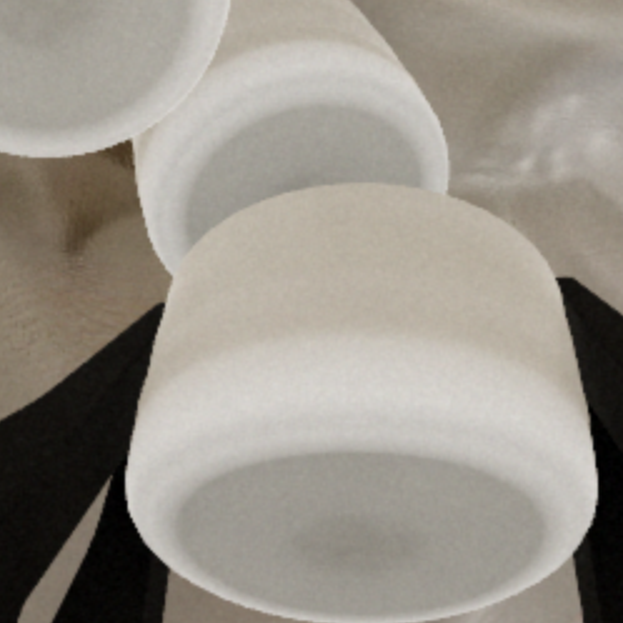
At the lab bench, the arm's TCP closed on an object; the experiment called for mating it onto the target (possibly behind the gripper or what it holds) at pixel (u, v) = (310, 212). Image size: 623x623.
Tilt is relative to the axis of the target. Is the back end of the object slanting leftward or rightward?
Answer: It slants leftward.

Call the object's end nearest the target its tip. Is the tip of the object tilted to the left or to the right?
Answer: The tip is tilted to the right.
